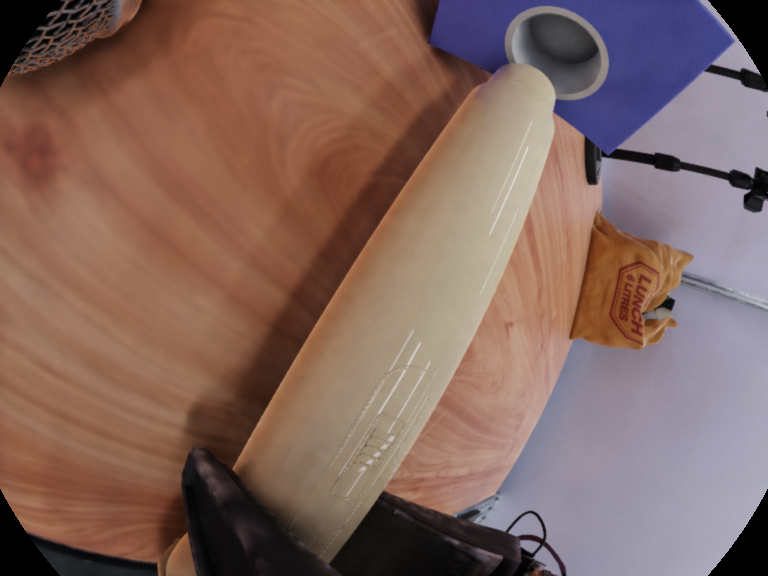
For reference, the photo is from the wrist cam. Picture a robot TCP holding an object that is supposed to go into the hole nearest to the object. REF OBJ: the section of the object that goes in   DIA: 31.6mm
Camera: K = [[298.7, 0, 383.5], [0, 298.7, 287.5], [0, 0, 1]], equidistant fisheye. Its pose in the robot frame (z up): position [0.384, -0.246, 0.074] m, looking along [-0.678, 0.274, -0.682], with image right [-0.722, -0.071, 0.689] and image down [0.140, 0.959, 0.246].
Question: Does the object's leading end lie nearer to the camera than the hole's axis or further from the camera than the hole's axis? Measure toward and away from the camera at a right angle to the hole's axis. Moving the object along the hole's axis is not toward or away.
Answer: further

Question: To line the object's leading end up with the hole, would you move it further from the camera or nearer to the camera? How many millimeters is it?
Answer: nearer, 19.0 mm

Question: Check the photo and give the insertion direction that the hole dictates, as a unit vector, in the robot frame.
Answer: [-0.63, -0.78, 0.00]

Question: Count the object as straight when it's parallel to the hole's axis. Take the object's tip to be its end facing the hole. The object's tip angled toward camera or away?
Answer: toward

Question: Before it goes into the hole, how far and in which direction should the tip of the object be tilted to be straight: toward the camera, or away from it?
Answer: 3° away from the camera

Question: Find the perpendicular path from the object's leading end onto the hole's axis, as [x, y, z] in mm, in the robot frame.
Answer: [9.5, -7.7, 15.4]

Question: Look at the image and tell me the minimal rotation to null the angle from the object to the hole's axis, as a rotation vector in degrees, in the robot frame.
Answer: [1, -1, -3]

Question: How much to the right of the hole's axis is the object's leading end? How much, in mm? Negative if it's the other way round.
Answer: -5.0
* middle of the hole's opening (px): (555, 55)
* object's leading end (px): (523, 90)
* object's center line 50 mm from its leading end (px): (480, 177)
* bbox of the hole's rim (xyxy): [512, 13, 601, 94]
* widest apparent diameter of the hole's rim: 94 px
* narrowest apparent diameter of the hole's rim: 74 px
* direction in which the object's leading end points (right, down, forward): [0.50, -0.85, 0.17]
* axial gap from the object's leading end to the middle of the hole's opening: 3.5 mm
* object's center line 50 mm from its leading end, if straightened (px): (480, 171)
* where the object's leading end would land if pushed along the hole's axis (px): (525, 86)
